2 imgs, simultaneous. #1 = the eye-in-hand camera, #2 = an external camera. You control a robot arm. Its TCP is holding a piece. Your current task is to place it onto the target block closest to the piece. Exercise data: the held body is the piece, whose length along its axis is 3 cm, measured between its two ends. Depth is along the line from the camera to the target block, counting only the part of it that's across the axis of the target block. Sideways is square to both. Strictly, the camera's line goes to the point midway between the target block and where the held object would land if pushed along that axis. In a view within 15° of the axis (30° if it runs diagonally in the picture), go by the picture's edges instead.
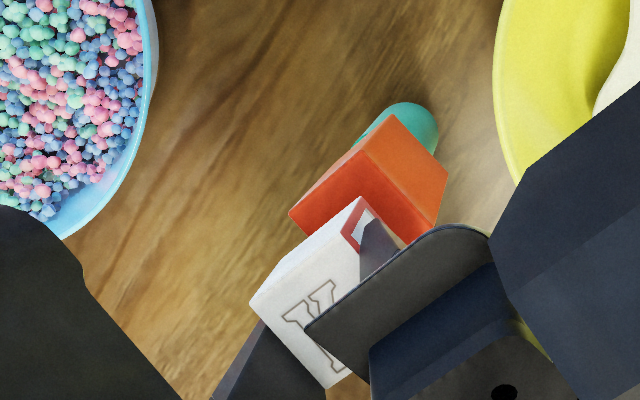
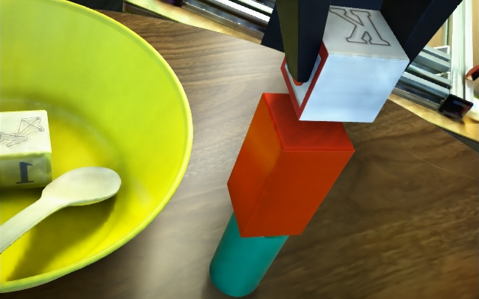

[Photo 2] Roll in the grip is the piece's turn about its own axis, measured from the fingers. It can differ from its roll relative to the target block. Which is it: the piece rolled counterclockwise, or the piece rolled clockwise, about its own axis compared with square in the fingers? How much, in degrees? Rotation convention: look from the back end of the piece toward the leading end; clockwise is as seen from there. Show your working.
Across its leading end, its midline runs from [288, 93] to [359, 96]
Square in the fingers, that would run from [288, 94] to [359, 96]
So it's rolled about 1° clockwise
Final answer: 1° clockwise

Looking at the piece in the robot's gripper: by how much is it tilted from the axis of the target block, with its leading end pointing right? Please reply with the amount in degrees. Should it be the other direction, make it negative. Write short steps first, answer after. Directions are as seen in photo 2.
Leading end at [325, 95]
30 mm back along its center line: [356, 30]
If it were straight, that would be at [358, 32]
The difference has a component of 2.2 px left
At about 2.99 px/mm, that's 2.2 / 2.99 = 0.7 mm
Its back end leans asin(0.7 / 30) = 1° that way, so its leading end points right
Final answer: 1

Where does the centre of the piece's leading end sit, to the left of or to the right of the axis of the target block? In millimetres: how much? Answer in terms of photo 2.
1.1 mm right

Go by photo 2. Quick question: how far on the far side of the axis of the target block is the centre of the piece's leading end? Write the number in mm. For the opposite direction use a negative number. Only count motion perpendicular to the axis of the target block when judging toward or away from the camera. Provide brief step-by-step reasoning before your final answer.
Photo 2: leading end at [325, 95], target block at [308, 120]
Photo 1: leading end at [354, 266], target block at [358, 221]
Let g be the gap along the axis, d the offset away from photo 2's camera, and s the offset to the right in photo 2
s ≈ 1.1 mm
In photo 2 it looks 11.3 mm out along the axis: 0.75 g + 0.66 d = 11.3
In photo 1 it looks 5.8 mm across the axis (right is positive): 0.6 d - 0.8 s = 5.8
Solving: g = 5.3 mm, d = 11.1 mm
Final answer: 11.1

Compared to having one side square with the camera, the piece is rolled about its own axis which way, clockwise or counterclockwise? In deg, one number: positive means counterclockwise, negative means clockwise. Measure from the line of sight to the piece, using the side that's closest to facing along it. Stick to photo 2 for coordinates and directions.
34

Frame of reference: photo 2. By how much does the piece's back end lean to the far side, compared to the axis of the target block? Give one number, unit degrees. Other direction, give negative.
0

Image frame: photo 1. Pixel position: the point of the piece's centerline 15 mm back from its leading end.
[343, 288]

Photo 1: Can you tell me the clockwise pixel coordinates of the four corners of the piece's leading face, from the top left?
[281, 258], [361, 194], [430, 275], [348, 334]

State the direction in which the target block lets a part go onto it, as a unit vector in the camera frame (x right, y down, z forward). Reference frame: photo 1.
[0.25, -0.27, 0.93]

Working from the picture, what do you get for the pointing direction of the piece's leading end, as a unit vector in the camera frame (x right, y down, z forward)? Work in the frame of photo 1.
[0.22, -0.28, 0.93]

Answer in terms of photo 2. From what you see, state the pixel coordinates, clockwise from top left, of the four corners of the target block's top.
[262, 90], [331, 93], [356, 151], [282, 151]

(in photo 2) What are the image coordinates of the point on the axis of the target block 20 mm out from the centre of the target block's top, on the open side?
[328, 81]

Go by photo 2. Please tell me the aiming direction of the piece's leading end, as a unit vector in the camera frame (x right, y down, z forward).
[-0.23, 0.65, 0.73]

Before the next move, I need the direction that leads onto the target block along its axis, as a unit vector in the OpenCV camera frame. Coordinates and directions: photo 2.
[-0.25, 0.63, 0.73]

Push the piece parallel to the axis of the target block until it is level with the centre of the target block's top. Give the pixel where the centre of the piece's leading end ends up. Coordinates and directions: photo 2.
[319, 105]

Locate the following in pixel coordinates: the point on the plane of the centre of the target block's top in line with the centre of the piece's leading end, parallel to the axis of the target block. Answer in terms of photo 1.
[358, 259]
